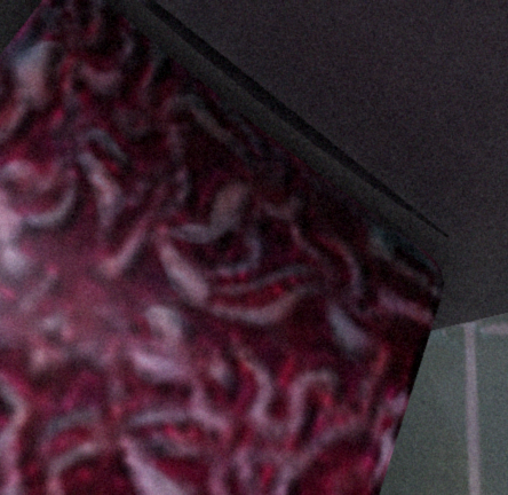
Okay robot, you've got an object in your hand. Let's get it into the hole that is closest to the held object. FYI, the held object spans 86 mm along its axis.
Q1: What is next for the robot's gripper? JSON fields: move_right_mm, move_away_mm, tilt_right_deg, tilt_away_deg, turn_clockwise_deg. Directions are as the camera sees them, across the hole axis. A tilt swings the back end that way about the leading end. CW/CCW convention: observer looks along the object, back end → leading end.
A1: {"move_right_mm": -2.5, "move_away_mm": -1.6, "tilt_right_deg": -1, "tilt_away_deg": 1, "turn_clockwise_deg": 0}
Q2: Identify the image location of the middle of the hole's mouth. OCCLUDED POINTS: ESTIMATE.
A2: x=260, y=94
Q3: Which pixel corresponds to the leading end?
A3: x=265, y=130
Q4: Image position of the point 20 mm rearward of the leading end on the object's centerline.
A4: x=196, y=267
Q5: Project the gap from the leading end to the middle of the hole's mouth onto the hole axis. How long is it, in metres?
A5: 0.0030 m
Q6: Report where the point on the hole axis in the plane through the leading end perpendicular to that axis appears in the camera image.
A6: x=250, y=112
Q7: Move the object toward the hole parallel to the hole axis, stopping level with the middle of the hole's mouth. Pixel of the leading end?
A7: x=275, y=111
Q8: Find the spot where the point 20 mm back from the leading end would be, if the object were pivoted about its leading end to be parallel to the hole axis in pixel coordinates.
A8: x=193, y=267
